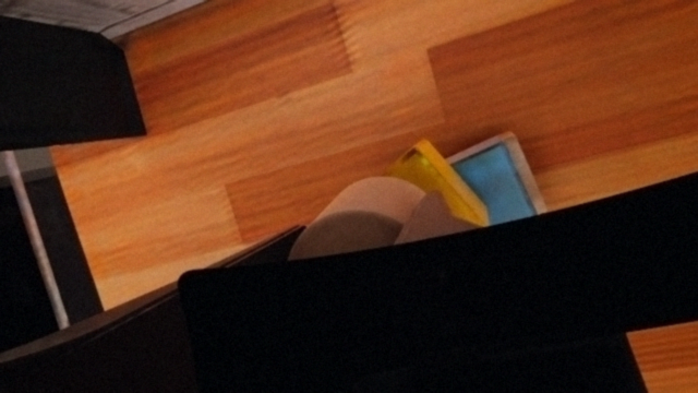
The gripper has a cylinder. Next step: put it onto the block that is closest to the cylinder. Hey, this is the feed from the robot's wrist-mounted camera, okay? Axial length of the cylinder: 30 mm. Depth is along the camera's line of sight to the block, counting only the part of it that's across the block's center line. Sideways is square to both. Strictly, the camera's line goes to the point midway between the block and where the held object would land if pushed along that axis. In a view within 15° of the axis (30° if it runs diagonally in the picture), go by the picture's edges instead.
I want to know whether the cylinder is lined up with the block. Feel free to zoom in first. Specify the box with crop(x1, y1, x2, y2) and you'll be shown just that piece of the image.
crop(230, 20, 600, 390)
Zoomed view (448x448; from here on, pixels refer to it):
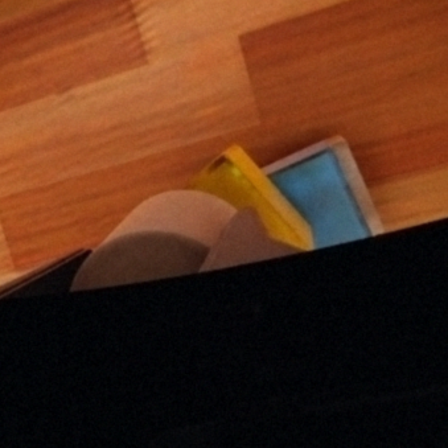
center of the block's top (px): x=216, y=249
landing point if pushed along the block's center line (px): x=197, y=246
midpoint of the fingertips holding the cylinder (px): x=165, y=247
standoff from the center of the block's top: 13.4 mm
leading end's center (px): x=187, y=261
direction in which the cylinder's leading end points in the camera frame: [0.22, -0.24, 0.95]
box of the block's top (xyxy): [121, 151, 317, 341]
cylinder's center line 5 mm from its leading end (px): x=183, y=270
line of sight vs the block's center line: 15°
